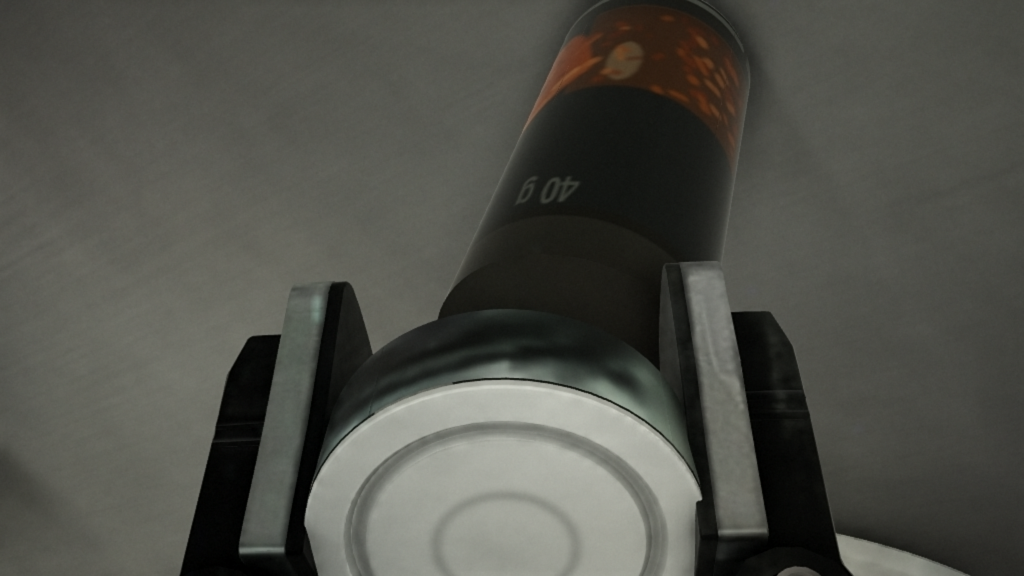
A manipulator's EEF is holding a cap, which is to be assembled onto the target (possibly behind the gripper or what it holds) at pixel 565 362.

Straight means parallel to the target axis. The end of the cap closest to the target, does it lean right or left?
It leans left.
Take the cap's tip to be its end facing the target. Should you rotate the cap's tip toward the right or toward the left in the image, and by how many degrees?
Toward the right, 11°
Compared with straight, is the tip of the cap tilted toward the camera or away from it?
The tip is tilted 13° away from the camera.
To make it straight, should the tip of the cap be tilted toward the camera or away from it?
The tip should be tilted 13° toward the camera.
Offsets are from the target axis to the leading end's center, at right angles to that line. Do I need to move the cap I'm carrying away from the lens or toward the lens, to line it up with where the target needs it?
I need to move it away from the lens.
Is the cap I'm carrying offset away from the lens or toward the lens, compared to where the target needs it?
It's offset toward the lens.
